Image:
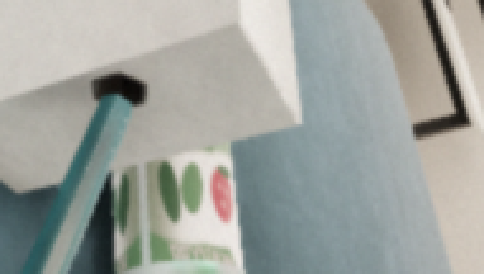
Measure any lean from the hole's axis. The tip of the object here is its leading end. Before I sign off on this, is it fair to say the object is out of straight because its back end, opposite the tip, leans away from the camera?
No
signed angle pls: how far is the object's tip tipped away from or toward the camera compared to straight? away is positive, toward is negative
+5°
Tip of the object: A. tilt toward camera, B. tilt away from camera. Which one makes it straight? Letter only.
A
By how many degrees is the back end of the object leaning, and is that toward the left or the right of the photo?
14°, toward the left.
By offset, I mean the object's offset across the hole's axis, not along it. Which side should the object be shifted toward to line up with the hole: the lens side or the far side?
the far side
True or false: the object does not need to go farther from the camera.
False
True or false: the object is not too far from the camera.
True
